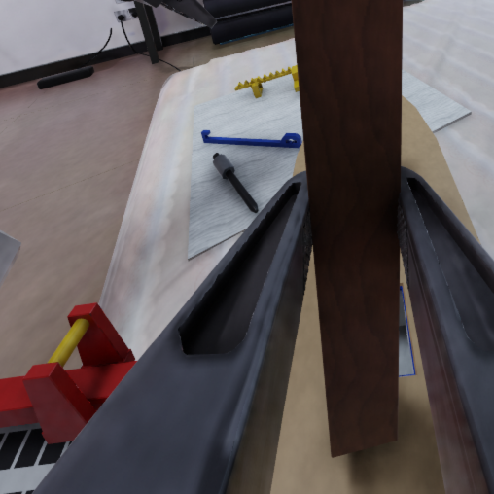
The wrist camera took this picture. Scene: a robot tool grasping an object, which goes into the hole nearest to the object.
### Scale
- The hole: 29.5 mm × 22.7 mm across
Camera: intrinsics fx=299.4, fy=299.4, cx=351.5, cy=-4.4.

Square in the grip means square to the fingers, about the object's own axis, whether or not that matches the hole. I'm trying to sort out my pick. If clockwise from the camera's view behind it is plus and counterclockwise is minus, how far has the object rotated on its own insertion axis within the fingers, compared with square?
-7.9°

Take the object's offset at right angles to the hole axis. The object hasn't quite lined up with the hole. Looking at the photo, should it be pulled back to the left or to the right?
It should be pulled back to the right.

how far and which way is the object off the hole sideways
14 mm left

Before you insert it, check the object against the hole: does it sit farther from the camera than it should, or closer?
Closer

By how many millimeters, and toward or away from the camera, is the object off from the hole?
24 mm toward the camera.

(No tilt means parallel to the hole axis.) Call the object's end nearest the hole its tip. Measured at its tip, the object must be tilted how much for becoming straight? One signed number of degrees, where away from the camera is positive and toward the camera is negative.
-2.5°

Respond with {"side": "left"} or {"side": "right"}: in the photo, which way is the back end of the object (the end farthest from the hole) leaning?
{"side": "right"}

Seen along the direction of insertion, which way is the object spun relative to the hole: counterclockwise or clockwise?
It's spun counterclockwise.

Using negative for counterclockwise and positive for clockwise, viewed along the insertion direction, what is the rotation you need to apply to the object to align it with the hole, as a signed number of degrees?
+7.2°

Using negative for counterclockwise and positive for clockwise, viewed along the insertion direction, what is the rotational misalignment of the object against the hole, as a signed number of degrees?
-7.2°
